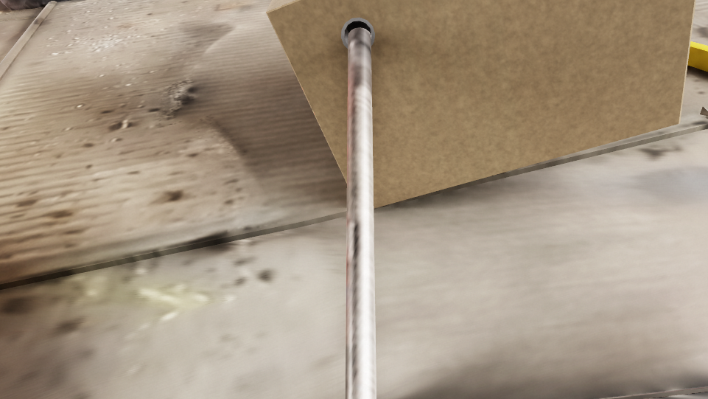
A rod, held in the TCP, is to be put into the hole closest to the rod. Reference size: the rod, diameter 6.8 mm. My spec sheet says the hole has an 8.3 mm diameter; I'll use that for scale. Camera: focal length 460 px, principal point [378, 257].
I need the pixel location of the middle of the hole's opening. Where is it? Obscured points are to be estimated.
[358, 35]

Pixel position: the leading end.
[359, 36]

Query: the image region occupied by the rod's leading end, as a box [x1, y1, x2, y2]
[348, 27, 370, 45]

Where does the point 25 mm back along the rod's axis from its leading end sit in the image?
[359, 106]

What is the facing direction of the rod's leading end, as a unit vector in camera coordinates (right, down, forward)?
[-0.02, -0.93, 0.35]

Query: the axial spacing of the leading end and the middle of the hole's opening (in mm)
2.3

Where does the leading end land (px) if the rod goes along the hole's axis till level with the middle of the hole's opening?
[359, 34]

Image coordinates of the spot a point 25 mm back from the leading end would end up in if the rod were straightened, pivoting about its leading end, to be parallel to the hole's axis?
[357, 72]

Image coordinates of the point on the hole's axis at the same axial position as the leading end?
[357, 38]

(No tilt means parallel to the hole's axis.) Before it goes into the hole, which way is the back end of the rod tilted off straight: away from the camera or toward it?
The back end is tilted 25° away from the camera.

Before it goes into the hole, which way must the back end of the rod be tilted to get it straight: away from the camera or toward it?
The back end must be tilted 25° toward the camera.

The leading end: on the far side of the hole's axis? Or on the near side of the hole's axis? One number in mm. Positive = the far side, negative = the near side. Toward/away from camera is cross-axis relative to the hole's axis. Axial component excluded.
-0.5
